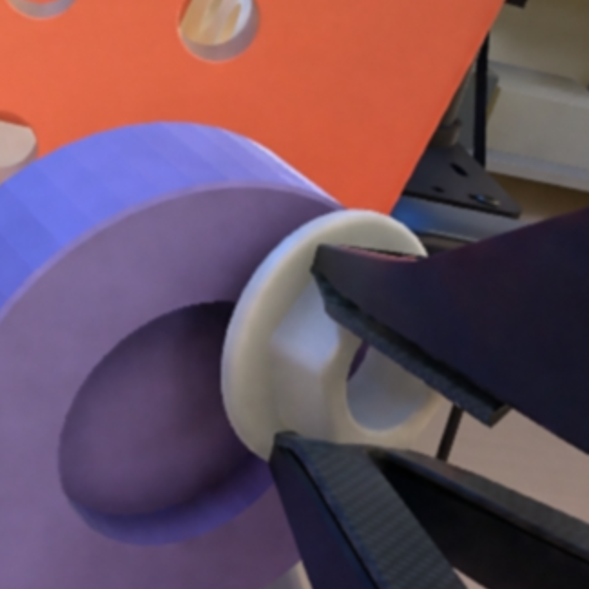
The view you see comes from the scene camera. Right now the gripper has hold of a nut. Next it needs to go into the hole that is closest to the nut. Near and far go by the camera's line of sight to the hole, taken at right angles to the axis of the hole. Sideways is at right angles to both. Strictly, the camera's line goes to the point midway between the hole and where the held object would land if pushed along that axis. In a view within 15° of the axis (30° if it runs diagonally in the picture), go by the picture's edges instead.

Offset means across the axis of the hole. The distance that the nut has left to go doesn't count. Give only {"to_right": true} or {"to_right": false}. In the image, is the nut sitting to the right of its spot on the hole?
{"to_right": true}
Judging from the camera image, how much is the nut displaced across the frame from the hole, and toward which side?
19.9 mm toward the right
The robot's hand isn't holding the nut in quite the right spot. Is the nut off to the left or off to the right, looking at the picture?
It's off to the right.
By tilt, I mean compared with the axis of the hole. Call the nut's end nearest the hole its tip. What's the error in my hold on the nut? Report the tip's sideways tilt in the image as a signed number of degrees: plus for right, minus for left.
-12°
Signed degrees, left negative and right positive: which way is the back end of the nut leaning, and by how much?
+12°
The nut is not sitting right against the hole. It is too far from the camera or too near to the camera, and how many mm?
Too near to the camera, by 1.2 mm.
